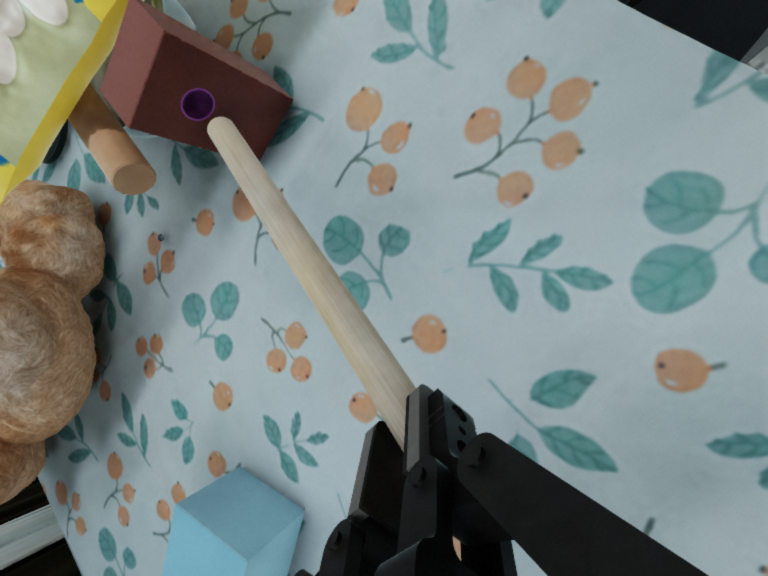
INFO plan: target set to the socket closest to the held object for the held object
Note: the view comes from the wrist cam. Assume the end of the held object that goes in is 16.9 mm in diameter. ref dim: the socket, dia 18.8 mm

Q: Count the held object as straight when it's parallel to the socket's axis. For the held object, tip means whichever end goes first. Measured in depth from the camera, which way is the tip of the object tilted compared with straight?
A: Away from the camera
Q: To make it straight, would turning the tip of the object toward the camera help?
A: Yes
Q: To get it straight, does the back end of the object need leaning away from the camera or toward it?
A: Away from the camera
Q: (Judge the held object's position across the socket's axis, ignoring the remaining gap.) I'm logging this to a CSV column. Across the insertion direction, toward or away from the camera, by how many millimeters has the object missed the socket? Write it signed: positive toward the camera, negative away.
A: -7
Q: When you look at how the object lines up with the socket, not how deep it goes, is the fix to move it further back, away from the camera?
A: No
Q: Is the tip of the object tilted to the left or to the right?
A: The tip is tilted to the right.
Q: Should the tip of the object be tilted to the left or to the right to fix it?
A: The tip should be tilted to the left.
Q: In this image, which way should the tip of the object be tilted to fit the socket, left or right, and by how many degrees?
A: Left, 5 degrees
